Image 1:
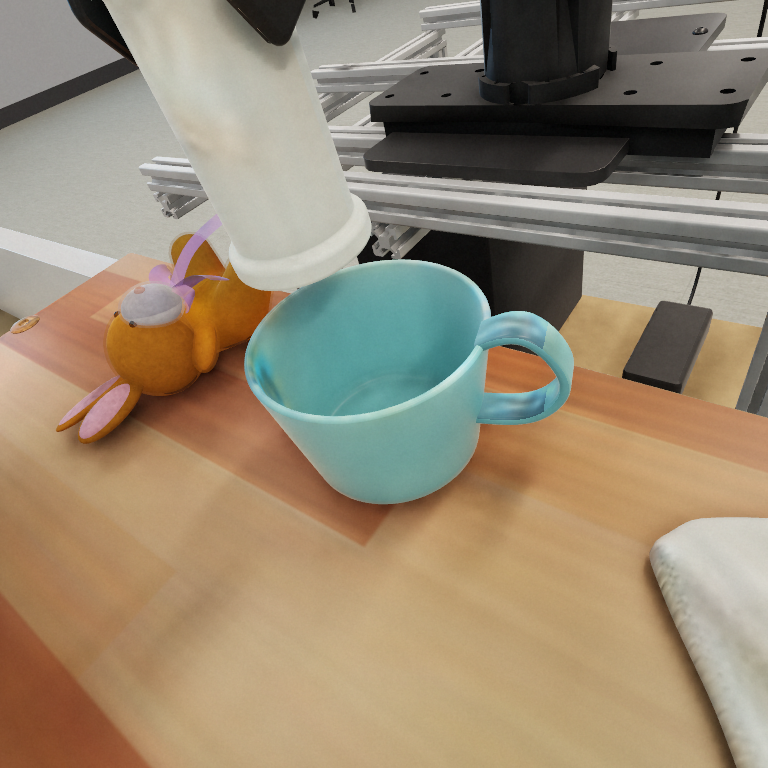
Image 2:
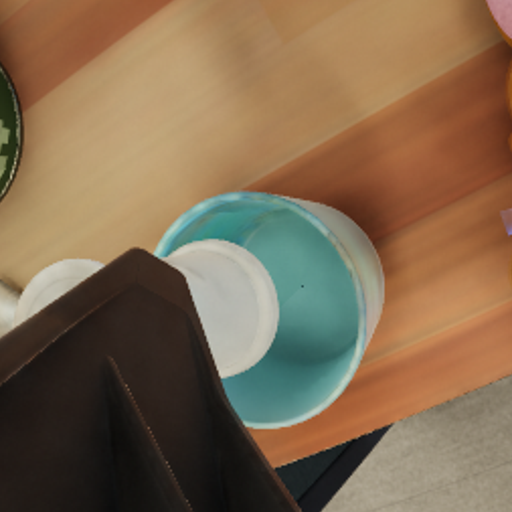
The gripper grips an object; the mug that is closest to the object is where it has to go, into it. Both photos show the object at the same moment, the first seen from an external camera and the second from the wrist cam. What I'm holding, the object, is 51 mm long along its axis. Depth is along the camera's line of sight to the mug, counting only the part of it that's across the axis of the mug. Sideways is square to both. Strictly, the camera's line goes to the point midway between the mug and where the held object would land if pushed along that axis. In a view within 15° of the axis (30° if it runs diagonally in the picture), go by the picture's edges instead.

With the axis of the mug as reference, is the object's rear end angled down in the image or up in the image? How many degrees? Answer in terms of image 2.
3.9 deg up
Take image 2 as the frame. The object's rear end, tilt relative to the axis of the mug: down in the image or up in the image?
up
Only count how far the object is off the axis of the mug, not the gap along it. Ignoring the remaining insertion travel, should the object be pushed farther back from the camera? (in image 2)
Yes.
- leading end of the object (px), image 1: [304, 247]
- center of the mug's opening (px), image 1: [363, 327]
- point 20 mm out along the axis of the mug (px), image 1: [341, 252]
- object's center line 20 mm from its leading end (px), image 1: [264, 154]
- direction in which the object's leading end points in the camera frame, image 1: [0.26, 0.67, 0.70]
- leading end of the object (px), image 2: [217, 307]
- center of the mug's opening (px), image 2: [248, 313]
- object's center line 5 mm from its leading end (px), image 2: [206, 310]
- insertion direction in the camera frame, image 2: [0.52, -0.20, 0.83]
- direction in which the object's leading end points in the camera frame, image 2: [0.54, -0.13, 0.83]
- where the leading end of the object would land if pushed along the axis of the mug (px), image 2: [259, 288]
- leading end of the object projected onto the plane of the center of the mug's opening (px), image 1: [334, 333]
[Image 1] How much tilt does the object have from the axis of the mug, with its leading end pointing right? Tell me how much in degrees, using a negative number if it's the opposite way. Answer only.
+3.4
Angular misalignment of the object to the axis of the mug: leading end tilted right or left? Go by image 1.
right
